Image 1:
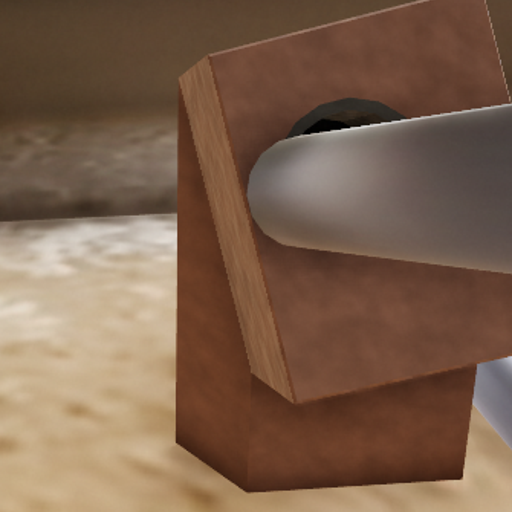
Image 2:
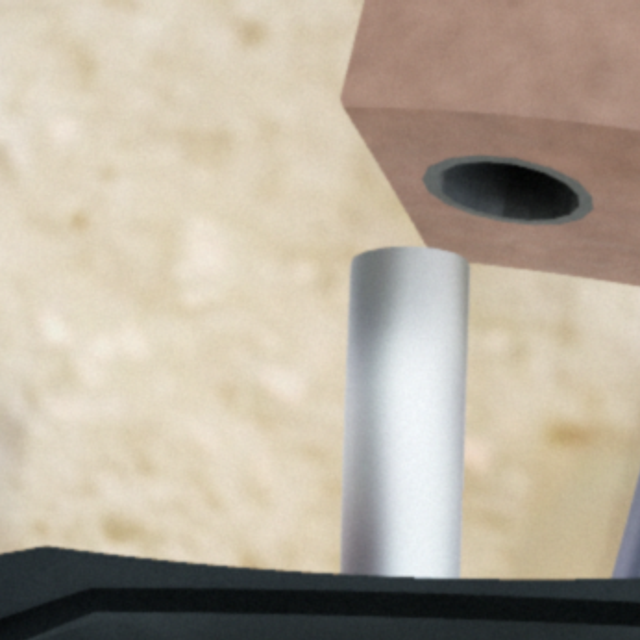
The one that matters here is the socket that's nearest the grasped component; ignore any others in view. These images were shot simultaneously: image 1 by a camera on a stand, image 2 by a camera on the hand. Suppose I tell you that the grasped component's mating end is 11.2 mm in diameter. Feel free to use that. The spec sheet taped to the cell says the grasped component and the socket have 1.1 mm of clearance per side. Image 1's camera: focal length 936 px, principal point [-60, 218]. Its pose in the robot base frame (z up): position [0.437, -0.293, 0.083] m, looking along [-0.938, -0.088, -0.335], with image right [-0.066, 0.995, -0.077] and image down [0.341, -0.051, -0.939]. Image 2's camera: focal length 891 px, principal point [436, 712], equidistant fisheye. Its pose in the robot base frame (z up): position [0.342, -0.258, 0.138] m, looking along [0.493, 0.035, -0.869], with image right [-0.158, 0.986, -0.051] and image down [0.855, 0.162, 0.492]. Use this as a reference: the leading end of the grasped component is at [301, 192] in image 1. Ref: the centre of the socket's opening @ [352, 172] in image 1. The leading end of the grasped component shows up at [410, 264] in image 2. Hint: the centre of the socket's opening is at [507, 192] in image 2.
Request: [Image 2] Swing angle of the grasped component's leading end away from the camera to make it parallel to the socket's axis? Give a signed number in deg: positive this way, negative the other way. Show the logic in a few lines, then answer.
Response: If it were straight, the grasped component would be seen about 73° from end-on
It's seen about 73° from end-on
Its tail end leans 73 - 73 = 0°
So: 0
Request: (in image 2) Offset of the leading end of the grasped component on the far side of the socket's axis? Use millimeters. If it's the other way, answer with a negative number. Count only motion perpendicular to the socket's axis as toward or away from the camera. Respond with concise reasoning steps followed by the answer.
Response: Image 2: leading end at [410, 264], socket at [507, 192]
Image 1: leading end at [301, 192], socket at [352, 172]
Let g be the gap along the axis, d the offset away from image 2's camera, and s the offset to the right in image 2
s ≈ -7.9 mm
In image 2 it looks 8.4 mm out along the axis: 0.92 g + 0.39 d + 0.02 s = 8.4
In image 1 it looks 1.5 mm across the axis (down is positive): 1.0 d + 0.07 s = 1.5
Solving: g = 8.4 mm, d = 2.1 mm
So: +2.1
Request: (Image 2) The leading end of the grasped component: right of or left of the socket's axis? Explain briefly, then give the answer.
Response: Leading end at [410, 264], socket at [507, 192]
Gap along the axis ≈ 8.4 mm
Pushed straight in, it lands at [425, 186]
Its miss has a component of 82.6 px left
Scale that way ≈ 10.51 px/mm
Offset = 82.6 / 10.51 = 7.9 mm
So: left
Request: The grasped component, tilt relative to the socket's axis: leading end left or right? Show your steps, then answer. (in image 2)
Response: Leading end at [410, 264]
20 mm back along its center line: [403, 468]
If it were straight, that would be at [374, 465]
The difference has a component of 28.8 px right
At about 10.7 px/mm, that's 28.8 / 10.7 = 2.7 mm
Its tail end leans asin(2.7 / 20) = 8° that way, so its leading end points left
So: left
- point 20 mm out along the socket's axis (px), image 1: [431, 164]
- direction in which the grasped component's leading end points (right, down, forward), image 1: [-0.05, -0.02, 1.00]
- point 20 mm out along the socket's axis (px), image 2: [473, 389]
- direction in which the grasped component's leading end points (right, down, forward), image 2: [0.03, -0.98, -0.20]
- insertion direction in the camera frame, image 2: [0.17, -0.97, -0.18]
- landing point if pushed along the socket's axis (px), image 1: [279, 192]
